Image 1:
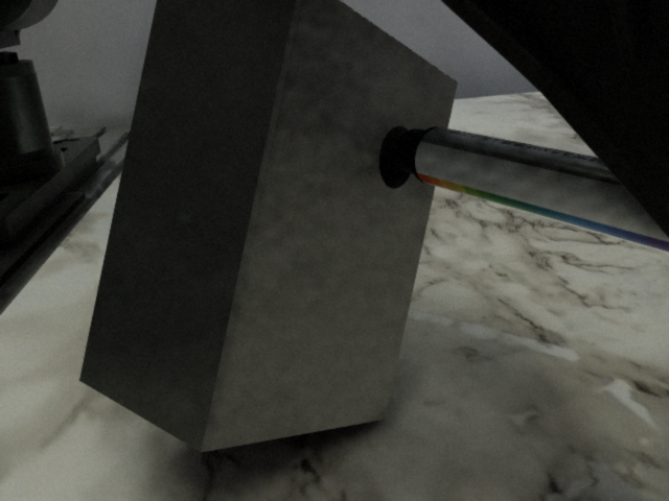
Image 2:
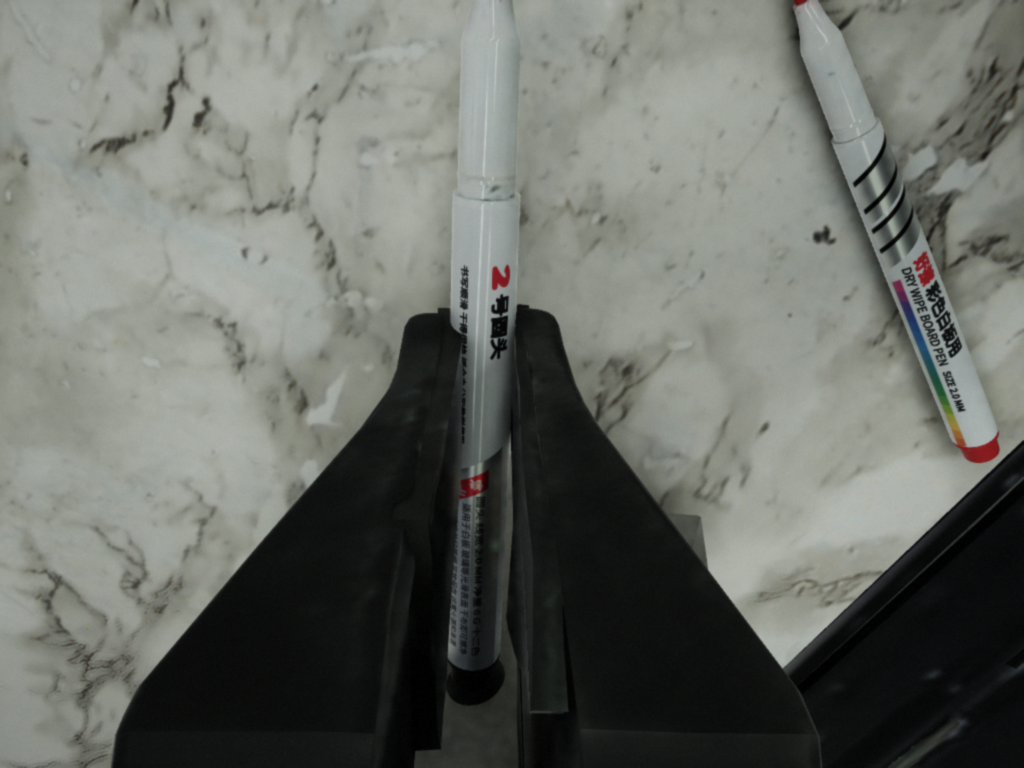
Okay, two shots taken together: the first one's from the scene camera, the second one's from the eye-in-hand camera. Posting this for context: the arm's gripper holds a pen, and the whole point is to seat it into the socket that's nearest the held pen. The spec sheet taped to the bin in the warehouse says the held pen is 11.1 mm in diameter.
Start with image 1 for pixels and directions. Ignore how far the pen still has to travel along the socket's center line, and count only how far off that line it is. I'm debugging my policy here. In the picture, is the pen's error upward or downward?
Upward

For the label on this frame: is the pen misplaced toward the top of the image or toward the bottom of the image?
Top

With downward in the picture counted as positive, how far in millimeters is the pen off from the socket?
-1.8 mm

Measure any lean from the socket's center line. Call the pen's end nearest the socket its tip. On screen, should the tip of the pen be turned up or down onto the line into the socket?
down

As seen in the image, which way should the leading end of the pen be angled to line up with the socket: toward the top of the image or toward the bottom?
bottom

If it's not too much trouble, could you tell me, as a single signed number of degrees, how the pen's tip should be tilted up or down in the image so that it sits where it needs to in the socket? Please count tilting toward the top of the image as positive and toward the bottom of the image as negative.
-6°

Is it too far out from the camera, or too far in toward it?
Too far in toward the camera, 0.7 mm.

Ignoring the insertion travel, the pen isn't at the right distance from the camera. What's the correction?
Move it farther from the camera.

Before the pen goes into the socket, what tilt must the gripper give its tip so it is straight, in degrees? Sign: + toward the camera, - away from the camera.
+15°

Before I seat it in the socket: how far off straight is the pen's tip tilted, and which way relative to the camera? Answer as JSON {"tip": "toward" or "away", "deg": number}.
{"tip": "away", "deg": 15}

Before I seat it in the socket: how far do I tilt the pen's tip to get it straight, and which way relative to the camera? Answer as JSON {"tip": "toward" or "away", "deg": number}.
{"tip": "toward", "deg": 15}
